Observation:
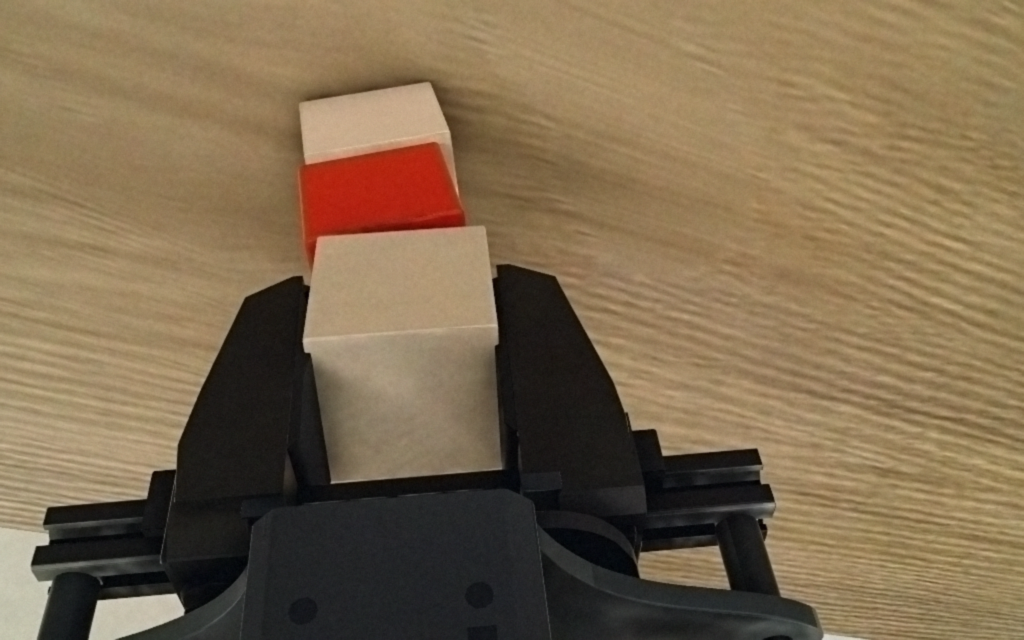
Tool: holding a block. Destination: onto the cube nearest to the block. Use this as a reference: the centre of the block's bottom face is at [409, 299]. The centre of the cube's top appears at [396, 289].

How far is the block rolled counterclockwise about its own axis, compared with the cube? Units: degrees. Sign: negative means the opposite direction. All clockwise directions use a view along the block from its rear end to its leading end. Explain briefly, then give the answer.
Across its leading end, its midline runs from [328, 305] to [488, 294]
Matched to the cube, that would run from [329, 309] to [488, 289]
So it's rolled about 4° clockwise
Answer: -4

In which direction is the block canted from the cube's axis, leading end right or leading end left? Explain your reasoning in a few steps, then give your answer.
Leading end at [409, 299]
30 mm back along its center line: [409, 407]
If it were straight, that would be at [431, 405]
The difference has a component of 22.7 px left
At about 6.4 px/mm, that's 22.7 / 6.4 = 3.5 mm
Its rear end leans asin(3.5 / 30) = 7° that way, so its leading end points right
Answer: Right

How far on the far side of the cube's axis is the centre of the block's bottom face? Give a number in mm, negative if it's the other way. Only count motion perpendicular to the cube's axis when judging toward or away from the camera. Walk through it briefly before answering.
Leading end at [409, 299], cube at [396, 289]
Gap along the axis ≈ 6.2 mm
Pushed straight on, it lands at [405, 281]
Its miss has a component of 6.7 px to the near side
Scale that way ≈ 4.44 px/mm
Offset = 6.7 / 4.44 = 1.5 mm
Answer: -1.5

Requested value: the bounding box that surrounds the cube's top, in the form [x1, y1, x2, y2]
[300, 209, 482, 364]

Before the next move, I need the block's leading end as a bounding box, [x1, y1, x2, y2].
[316, 223, 491, 369]

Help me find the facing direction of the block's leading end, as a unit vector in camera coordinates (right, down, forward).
[-0.09, -0.58, 0.81]
